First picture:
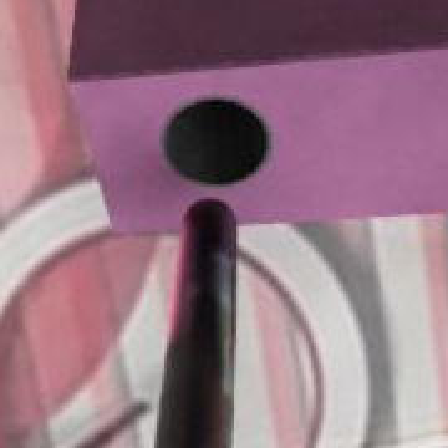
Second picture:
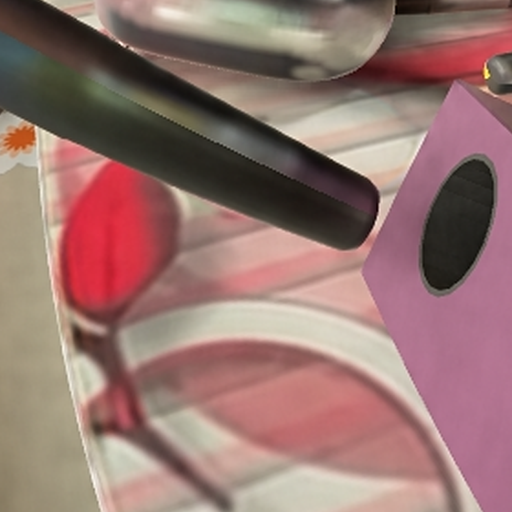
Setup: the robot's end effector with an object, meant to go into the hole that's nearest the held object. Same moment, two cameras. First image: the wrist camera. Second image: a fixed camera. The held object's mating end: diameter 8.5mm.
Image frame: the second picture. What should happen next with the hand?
Tilt the object's tail end 3° toward the bottom of the picture, pivoting on its leading end. Shift the object 2.6 mm toward the top of the picture. Then guide it straight in.
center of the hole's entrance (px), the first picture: (216, 144)
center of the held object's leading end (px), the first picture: (210, 214)
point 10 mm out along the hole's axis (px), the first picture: (212, 207)
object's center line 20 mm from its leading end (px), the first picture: (201, 342)
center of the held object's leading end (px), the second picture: (367, 220)
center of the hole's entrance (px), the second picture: (455, 223)
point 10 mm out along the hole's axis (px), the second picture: (366, 189)
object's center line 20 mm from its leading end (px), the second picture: (176, 132)
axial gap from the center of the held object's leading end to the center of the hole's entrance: 8.3 mm
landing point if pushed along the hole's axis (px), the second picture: (440, 246)
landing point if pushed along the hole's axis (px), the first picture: (213, 162)
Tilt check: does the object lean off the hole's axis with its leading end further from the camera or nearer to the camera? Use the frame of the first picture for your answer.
further
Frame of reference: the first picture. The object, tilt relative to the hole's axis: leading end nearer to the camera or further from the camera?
further
